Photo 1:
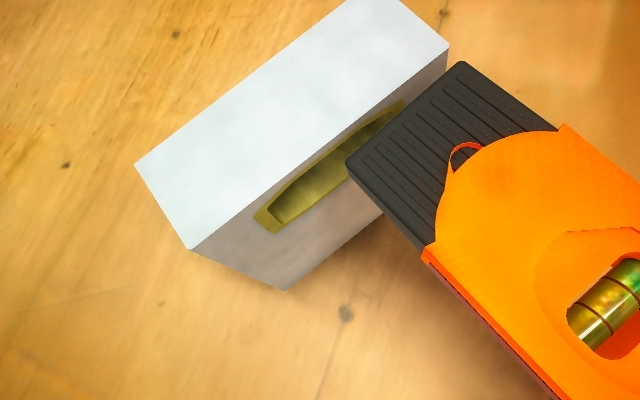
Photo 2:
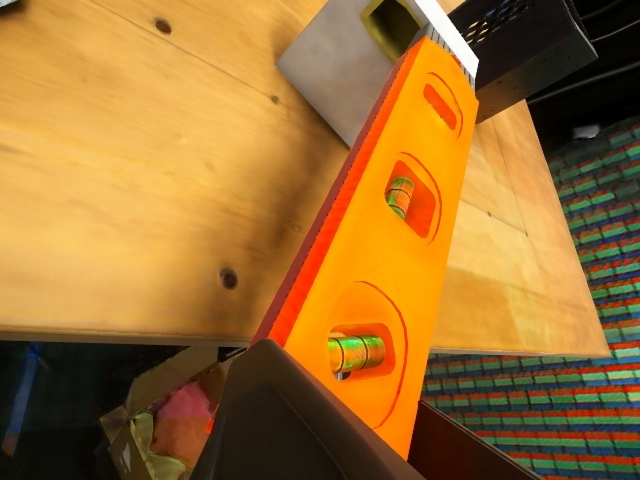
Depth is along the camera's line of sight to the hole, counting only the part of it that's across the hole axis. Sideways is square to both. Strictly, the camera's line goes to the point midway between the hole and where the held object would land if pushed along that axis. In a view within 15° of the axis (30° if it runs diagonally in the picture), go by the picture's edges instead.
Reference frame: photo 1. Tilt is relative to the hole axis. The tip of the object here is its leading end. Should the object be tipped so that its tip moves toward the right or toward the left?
Its tip should move toward the right.

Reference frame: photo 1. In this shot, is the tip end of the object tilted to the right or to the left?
It's tilted to the left.

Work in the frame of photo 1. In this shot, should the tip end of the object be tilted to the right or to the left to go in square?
It should be tilted to the right.

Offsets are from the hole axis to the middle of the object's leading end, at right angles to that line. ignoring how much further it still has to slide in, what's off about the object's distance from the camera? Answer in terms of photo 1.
it's too close

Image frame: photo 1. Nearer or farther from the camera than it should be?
nearer

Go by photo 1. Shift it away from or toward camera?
Away

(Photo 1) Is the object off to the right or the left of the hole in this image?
The right

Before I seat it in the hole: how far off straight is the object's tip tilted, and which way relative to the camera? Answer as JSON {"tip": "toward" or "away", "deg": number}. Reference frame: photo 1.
{"tip": "toward", "deg": 4}
